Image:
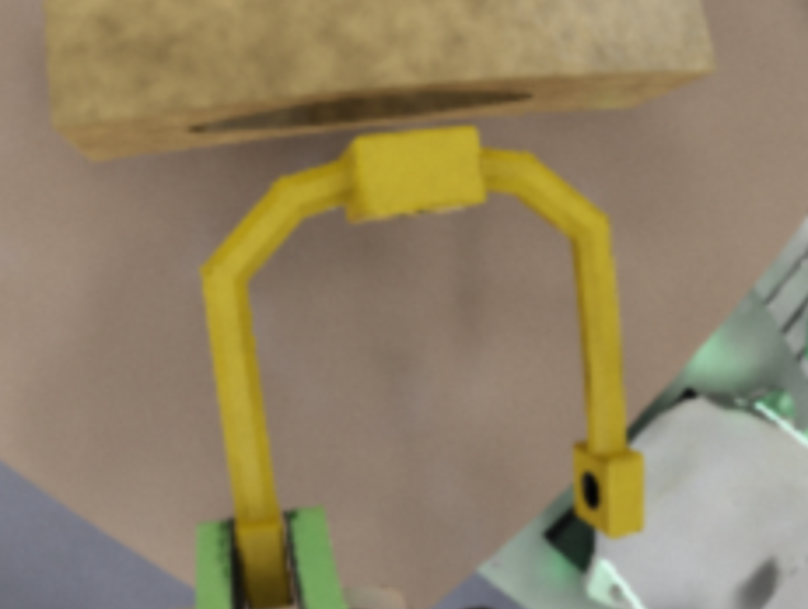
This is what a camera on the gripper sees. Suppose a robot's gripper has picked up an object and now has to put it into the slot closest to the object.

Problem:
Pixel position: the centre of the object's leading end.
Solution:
(403, 139)
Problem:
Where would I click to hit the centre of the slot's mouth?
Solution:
(367, 109)
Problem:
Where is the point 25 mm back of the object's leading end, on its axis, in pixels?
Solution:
(419, 254)
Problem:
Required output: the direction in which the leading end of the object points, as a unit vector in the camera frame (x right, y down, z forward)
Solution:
[-0.13, -0.99, -0.04]
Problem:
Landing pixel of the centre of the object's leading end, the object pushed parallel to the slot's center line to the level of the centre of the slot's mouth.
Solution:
(396, 93)
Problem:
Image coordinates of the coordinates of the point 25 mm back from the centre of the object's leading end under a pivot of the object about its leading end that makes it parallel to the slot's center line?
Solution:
(420, 254)
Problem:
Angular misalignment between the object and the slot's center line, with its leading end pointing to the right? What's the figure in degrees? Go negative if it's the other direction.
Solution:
0
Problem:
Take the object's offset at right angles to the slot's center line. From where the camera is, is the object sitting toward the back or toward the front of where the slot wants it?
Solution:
front
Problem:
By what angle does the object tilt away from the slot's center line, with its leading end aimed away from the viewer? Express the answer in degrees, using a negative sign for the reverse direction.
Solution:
-1
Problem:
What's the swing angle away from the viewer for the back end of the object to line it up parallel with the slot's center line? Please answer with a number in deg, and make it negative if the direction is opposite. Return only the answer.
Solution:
-1
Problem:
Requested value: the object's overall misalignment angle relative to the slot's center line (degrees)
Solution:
1
